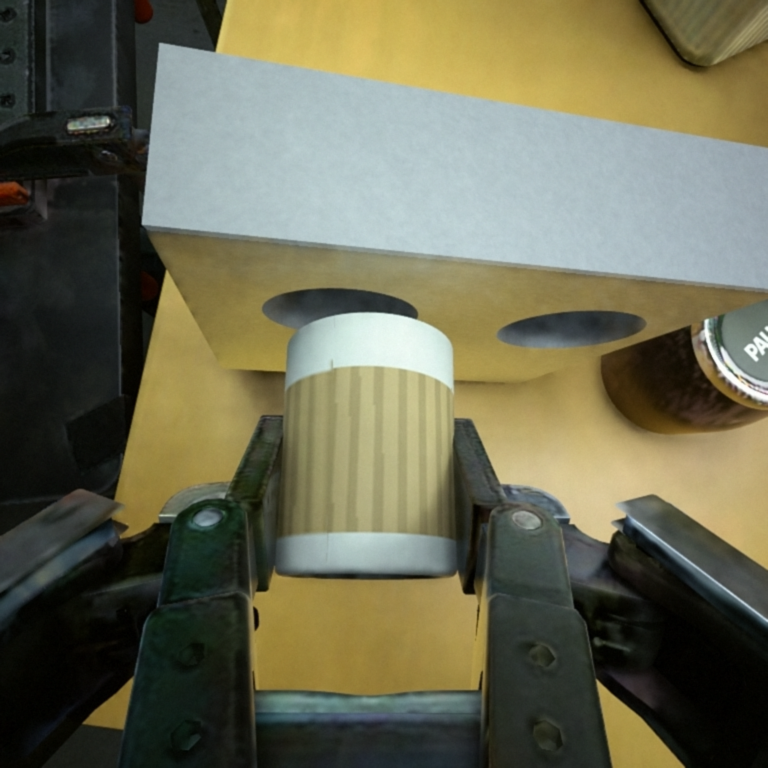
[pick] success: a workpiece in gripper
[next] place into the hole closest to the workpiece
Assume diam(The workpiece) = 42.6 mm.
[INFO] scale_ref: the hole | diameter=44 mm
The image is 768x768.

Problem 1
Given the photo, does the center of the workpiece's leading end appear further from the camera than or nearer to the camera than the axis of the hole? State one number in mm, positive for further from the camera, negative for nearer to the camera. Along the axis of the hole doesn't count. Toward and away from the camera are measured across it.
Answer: -11
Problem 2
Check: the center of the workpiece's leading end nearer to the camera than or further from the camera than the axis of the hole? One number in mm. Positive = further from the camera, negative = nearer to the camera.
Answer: -11
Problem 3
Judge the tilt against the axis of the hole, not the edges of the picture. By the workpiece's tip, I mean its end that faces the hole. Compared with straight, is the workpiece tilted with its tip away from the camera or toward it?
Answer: It's tilted with its tip away from the camera.
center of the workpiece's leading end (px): [370, 355]
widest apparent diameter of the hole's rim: 157 px
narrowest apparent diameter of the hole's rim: 46 px
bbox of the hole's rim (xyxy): [261, 288, 418, 335]
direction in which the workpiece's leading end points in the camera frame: [0.01, -0.92, 0.39]
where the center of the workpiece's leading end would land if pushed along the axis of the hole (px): [371, 303]
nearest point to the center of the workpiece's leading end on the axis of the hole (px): [339, 362]
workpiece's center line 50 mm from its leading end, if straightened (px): [366, 555]
